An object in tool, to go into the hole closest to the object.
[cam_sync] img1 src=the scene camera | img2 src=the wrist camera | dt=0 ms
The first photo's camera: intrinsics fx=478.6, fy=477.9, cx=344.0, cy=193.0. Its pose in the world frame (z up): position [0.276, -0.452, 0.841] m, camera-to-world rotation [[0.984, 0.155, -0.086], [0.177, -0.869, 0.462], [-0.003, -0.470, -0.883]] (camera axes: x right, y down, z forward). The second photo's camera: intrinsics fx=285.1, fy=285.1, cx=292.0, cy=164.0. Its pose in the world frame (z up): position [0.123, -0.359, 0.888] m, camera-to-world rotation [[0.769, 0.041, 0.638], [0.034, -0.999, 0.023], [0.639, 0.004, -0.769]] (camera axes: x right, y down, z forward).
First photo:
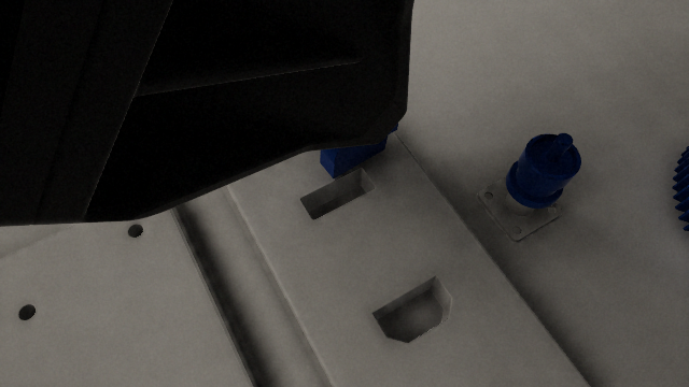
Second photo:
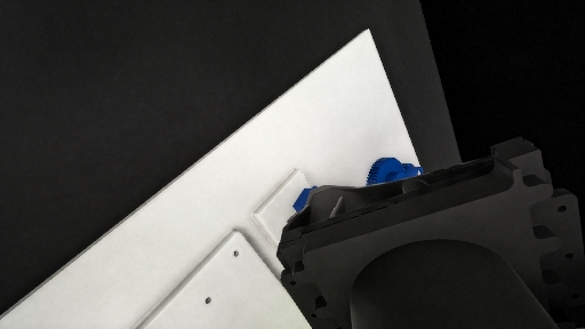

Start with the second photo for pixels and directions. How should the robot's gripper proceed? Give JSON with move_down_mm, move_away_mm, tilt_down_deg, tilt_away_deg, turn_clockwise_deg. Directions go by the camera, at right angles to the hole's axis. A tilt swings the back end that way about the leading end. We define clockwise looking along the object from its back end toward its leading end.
{"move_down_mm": 12.0, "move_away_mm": 0.3, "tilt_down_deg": 4, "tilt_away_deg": -3, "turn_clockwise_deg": 6}
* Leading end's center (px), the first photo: (352, 155)
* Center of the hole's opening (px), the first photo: (338, 193)
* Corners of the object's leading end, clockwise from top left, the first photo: (319, 162), (371, 134), (384, 149), (333, 178)
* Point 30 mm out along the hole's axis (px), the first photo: (336, 127)
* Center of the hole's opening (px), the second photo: (297, 215)
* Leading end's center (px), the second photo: (300, 199)
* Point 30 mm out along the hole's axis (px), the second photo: (326, 222)
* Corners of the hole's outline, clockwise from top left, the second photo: (302, 203), (307, 210), (291, 229), (286, 221)
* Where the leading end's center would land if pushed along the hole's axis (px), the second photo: (299, 199)
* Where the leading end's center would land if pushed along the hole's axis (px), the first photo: (352, 157)
